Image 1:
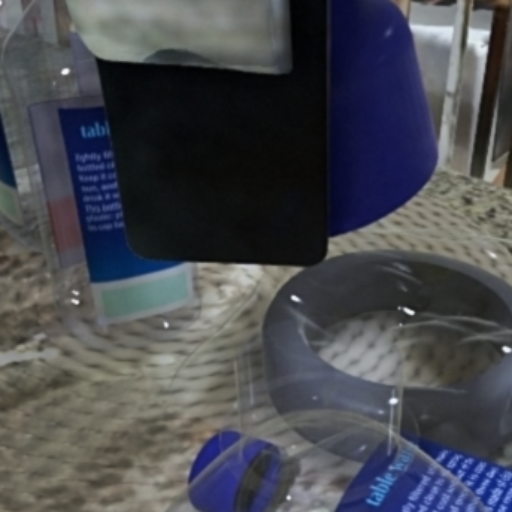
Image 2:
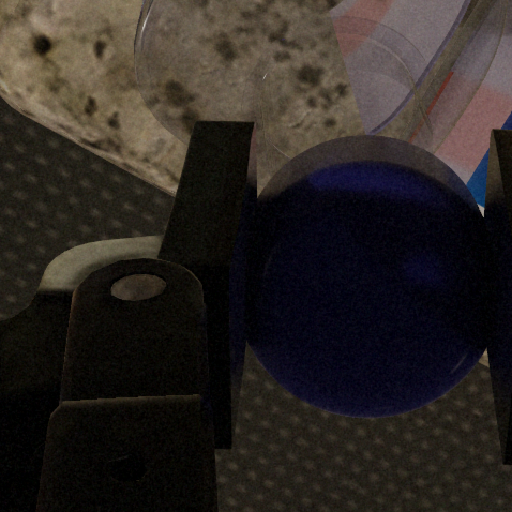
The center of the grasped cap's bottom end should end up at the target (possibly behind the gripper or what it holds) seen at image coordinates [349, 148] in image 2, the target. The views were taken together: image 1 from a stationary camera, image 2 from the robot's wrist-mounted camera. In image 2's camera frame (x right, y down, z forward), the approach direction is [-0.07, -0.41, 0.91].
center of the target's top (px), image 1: (320, 361)
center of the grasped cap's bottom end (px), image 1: (320, 174)
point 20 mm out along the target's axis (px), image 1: (320, 246)
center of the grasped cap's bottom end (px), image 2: (365, 254)
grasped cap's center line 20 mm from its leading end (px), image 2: (368, 300)
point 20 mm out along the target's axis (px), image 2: (366, 210)
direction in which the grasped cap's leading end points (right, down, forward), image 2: [0.04, -0.16, 0.99]
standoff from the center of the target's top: 31.5 mm
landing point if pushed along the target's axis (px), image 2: (339, 149)
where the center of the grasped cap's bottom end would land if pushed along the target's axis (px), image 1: (321, 367)

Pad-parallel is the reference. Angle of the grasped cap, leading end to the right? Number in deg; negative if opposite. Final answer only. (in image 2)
-1

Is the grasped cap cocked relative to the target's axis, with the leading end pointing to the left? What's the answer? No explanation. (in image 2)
no

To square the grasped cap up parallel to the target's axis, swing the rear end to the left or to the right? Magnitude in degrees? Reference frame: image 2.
right, 2 degrees

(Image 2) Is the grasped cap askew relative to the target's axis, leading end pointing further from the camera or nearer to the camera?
further

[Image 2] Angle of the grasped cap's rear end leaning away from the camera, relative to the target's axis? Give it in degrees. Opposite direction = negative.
-16

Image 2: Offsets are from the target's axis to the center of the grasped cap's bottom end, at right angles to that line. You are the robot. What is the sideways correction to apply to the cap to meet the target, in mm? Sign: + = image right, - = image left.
+1.5 mm

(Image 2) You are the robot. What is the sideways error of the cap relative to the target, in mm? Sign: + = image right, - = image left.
-1.5 mm
